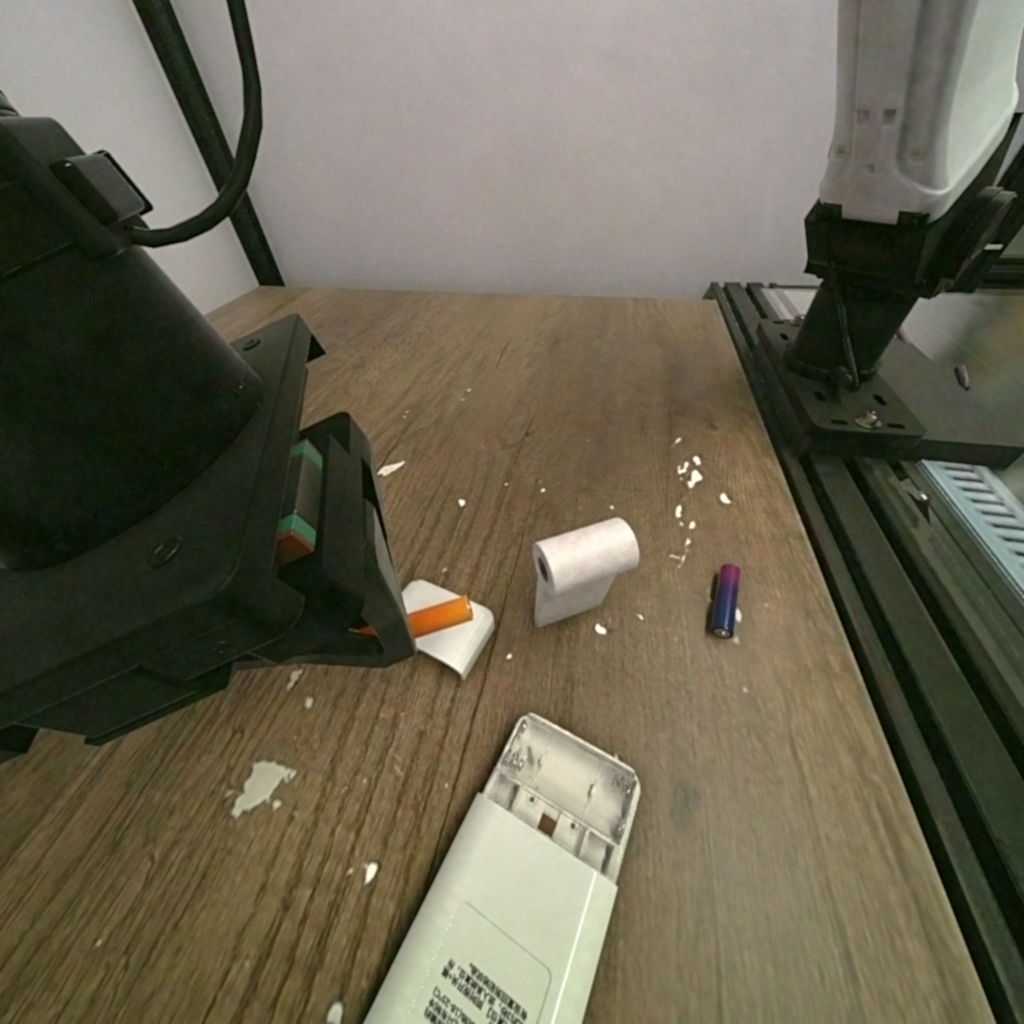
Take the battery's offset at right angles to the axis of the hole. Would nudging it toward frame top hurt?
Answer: No
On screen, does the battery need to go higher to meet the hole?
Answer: Yes
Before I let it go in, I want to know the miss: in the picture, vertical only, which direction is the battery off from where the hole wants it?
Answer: Down
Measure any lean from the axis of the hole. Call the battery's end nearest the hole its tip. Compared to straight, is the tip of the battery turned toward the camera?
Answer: Yes
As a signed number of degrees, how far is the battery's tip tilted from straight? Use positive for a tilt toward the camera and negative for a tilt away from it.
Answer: +6°
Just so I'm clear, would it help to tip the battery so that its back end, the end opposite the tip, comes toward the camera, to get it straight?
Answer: Yes
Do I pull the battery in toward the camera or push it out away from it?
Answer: Pull it in toward the camera, 3 mm.
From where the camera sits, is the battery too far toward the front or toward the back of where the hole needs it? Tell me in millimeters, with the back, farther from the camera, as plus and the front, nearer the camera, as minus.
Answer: +3 mm
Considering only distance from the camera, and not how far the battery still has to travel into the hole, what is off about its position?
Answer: It is too far from the camera
